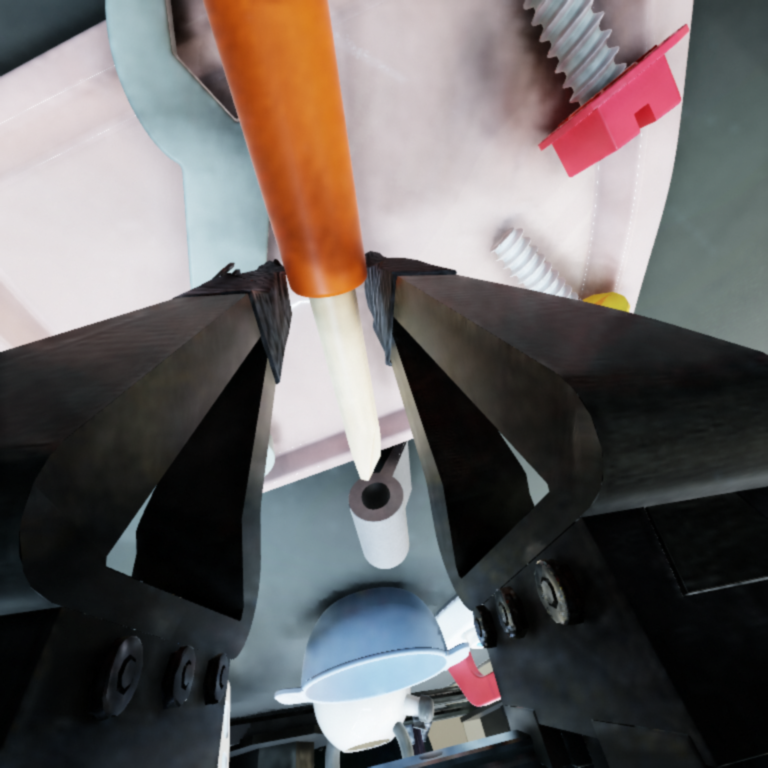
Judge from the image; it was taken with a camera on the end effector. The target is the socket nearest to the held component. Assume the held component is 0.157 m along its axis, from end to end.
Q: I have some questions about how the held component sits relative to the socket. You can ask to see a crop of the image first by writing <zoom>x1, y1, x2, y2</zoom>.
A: <zoom>290, 370, 460, 540</zoom>
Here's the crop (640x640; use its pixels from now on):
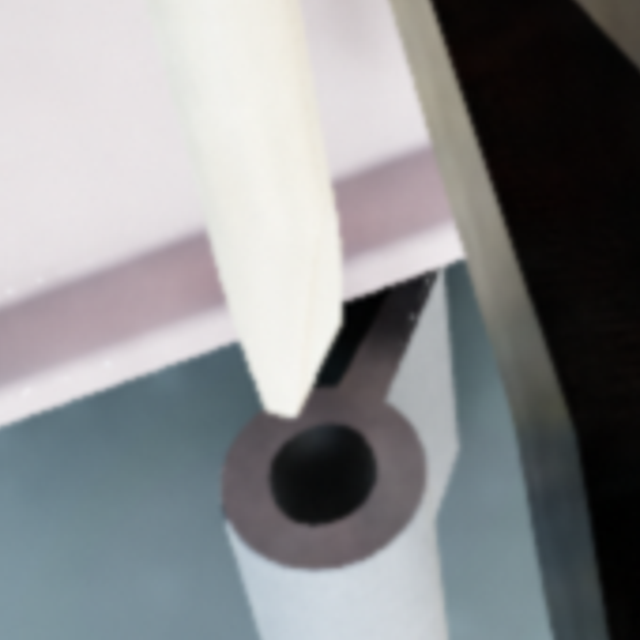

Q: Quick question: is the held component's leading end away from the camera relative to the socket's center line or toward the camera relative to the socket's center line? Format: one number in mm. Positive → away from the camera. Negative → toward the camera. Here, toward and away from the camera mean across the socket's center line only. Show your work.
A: Leading end at (304, 367), socket at (323, 472)
Gap along the axis ≈ 23.8 mm
Pushed straight in, it lands at (329, 491)
Its miss has a component of 19.8 px toward the camera
Scale that way ≈ 7.38 px/mm
Offset = 19.8 / 7.38 = 2.7 mm
Final answer: -2.7

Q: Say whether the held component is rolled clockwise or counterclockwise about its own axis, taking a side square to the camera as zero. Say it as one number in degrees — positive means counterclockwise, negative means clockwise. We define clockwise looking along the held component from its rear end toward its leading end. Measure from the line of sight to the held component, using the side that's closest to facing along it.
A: -33

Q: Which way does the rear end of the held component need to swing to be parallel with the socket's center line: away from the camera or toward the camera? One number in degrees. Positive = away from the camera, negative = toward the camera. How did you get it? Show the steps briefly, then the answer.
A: If it were straight, the held component would be seen about 38° from end-on
It's seen about 37° from end-on
Its rear end leans 38 - 37 = 1° toward the camera, so its leading end points away from the camera
Final answer: 1

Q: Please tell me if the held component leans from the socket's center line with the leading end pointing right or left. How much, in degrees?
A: right, 1°
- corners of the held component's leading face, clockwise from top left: (311, 316), (343, 324), (297, 422), (264, 412)
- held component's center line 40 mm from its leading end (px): (242, 87)
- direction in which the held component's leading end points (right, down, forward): [0.11, 0.77, 0.63]
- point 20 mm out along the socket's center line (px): (302, 370)
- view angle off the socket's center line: 33°
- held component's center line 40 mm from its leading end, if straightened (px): (247, 82)
